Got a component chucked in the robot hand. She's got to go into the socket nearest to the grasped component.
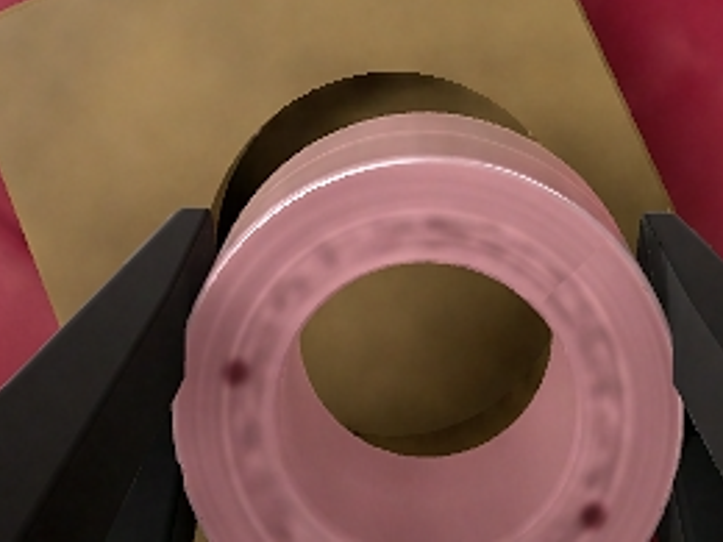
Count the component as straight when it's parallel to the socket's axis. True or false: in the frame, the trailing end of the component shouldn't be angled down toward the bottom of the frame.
True
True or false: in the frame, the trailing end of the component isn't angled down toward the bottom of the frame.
False
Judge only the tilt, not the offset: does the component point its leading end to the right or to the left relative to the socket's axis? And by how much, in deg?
1 degree right
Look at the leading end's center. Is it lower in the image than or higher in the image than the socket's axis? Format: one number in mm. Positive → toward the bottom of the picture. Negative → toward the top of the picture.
2.1
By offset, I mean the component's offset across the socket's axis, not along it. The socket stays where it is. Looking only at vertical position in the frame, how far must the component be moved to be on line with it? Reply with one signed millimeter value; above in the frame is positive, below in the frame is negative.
+2.1 mm
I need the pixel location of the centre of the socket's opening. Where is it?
x=393, y=266
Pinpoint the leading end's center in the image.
x=425, y=328
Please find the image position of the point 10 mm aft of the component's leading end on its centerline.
x=426, y=376
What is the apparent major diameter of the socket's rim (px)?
397
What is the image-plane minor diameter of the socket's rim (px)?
382
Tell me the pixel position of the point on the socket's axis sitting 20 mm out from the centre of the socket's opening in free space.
x=391, y=313
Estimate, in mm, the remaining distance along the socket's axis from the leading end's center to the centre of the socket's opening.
Hard to tell when looking along the axis: probably 10 to 24 mm. A side view would help.
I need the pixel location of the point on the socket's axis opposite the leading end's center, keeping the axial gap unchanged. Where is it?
x=392, y=306
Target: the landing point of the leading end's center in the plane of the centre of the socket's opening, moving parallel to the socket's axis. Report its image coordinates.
x=421, y=286
